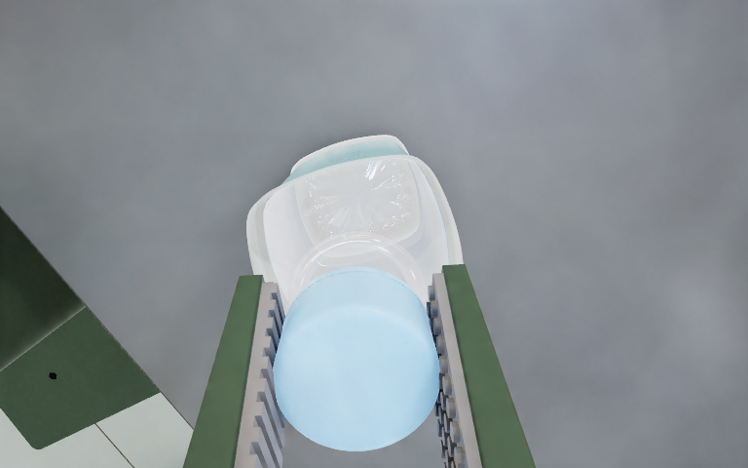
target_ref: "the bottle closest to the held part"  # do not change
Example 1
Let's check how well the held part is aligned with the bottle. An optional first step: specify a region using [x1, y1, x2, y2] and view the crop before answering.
[240, 190, 490, 440]
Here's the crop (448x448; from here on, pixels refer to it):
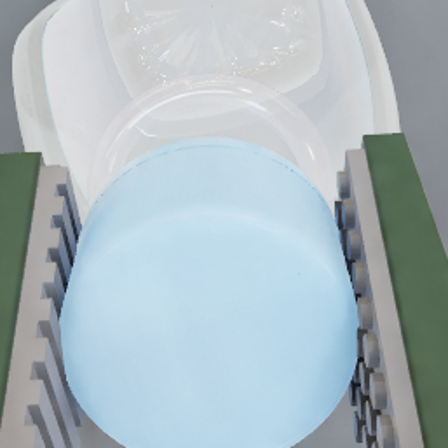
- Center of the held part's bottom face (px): [210, 257]
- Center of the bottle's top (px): [211, 195]
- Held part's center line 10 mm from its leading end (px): [210, 302]
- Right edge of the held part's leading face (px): [339, 257]
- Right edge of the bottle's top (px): [336, 195]
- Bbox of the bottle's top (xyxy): [86, 75, 335, 308]
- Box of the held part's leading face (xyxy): [79, 136, 339, 368]
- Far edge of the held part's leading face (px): [210, 369]
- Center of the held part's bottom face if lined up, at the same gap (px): [211, 239]
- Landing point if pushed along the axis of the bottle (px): [210, 211]
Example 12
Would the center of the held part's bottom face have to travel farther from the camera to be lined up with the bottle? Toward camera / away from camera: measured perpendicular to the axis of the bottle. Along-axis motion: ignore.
No
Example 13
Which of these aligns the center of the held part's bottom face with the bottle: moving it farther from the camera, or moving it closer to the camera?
Closer
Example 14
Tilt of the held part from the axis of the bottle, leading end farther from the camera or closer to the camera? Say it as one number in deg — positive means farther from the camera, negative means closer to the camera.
-3
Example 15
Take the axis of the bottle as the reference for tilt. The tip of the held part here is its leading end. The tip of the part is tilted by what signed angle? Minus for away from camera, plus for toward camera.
+3°
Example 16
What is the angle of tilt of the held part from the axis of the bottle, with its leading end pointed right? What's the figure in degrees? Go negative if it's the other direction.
0
